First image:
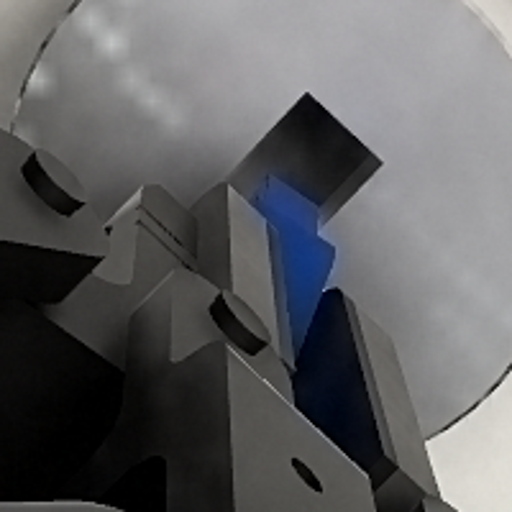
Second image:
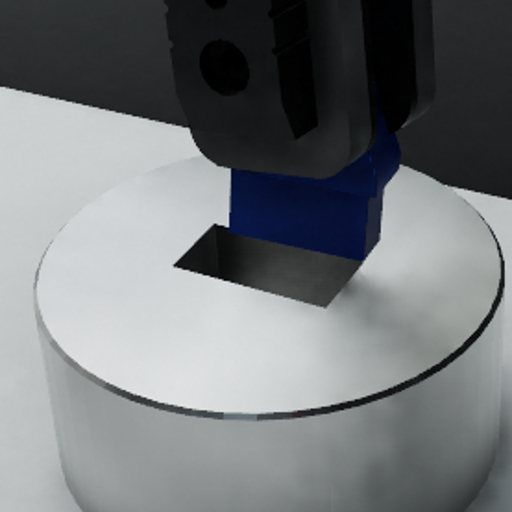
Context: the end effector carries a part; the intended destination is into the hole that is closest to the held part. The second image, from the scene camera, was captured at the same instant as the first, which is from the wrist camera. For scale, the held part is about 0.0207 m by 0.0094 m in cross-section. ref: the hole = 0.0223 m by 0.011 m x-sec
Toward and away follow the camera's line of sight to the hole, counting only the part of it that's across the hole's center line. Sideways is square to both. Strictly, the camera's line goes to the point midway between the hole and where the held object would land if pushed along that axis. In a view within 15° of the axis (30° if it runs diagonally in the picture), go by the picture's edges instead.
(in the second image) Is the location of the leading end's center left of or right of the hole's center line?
right
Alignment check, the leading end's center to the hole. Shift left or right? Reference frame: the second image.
left
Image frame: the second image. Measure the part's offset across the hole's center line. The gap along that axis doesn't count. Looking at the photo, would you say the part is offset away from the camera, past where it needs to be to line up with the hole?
No
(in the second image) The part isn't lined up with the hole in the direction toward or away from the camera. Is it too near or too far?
Too near
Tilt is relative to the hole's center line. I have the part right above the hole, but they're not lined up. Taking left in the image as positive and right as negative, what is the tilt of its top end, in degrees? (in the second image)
-5°
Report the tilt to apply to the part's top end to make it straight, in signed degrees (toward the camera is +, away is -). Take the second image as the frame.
+6°
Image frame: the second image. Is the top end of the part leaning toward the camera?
No
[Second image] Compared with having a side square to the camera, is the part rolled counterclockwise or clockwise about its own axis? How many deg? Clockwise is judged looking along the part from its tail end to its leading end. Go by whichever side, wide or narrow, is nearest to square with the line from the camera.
clockwise, 19 degrees
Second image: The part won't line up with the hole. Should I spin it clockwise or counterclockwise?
Spin it 7° clockwise.
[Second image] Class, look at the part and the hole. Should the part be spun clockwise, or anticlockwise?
clockwise
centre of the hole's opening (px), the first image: (275, 200)
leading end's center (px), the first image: (246, 255)
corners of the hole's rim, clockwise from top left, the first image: (306, 91), (384, 163), (245, 307), (170, 236)
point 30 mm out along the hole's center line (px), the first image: (224, 304)
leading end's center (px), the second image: (304, 236)
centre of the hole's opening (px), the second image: (267, 264)
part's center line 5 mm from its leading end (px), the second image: (306, 200)
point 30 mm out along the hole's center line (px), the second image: (254, 55)
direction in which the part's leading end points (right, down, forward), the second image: [-0.04, 0.87, 0.48]
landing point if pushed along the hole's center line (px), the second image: (305, 268)
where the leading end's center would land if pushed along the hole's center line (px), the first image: (254, 239)
